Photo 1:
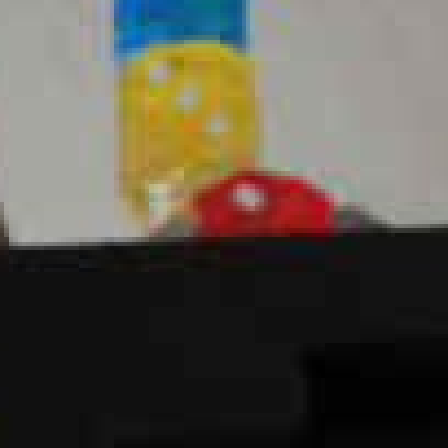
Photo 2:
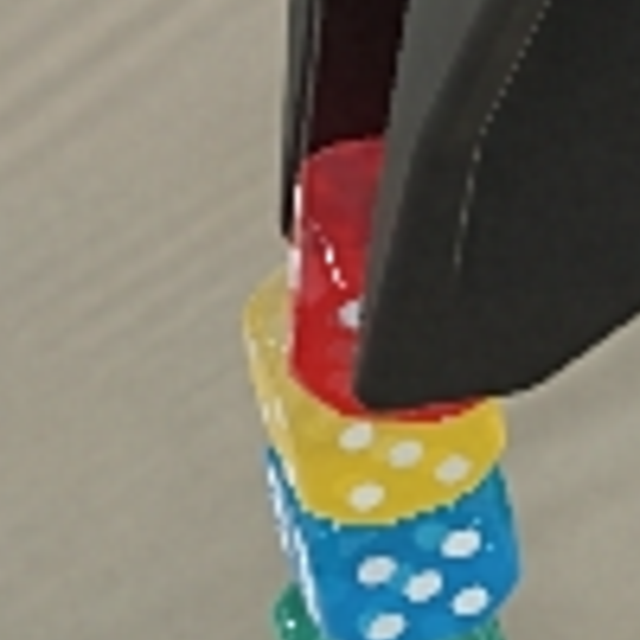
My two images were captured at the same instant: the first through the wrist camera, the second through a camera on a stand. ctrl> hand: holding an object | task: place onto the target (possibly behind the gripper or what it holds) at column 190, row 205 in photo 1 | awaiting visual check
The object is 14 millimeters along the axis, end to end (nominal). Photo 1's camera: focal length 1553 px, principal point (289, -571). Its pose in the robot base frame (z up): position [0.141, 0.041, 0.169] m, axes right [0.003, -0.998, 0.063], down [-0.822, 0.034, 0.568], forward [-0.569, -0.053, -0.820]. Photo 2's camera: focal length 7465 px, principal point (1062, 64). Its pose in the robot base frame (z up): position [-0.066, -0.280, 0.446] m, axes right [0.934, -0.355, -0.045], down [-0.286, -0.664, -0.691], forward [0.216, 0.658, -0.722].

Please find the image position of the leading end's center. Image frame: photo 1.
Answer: (256, 219)
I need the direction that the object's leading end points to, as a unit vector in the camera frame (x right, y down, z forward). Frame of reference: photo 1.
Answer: [-0.05, -0.38, 0.92]
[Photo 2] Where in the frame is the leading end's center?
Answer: (392, 354)
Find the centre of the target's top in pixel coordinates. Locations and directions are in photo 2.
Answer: (361, 308)
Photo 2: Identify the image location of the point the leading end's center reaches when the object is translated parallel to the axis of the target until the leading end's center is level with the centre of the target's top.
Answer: (396, 375)
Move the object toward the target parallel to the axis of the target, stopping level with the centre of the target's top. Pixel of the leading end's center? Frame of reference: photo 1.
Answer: (255, 199)
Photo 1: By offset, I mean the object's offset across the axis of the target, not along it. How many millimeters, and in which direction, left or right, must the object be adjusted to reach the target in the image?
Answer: 6 mm, left
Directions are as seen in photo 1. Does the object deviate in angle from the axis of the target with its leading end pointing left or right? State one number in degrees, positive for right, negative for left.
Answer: +1
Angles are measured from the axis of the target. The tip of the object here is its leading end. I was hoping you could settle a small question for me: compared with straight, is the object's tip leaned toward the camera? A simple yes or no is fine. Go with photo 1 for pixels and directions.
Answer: No
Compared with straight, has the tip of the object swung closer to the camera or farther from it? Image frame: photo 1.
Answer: farther
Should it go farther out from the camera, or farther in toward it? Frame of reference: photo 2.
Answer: Farther out from the camera, 6 mm.
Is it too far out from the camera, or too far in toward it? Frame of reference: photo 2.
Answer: Too far in toward the camera, 6 mm.
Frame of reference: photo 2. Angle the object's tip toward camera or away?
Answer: away
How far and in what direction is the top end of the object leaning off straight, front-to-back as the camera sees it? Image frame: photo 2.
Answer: 3° away from the camera
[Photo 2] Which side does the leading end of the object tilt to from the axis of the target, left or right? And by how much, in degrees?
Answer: Left, 12°
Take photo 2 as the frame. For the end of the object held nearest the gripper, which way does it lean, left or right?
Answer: right
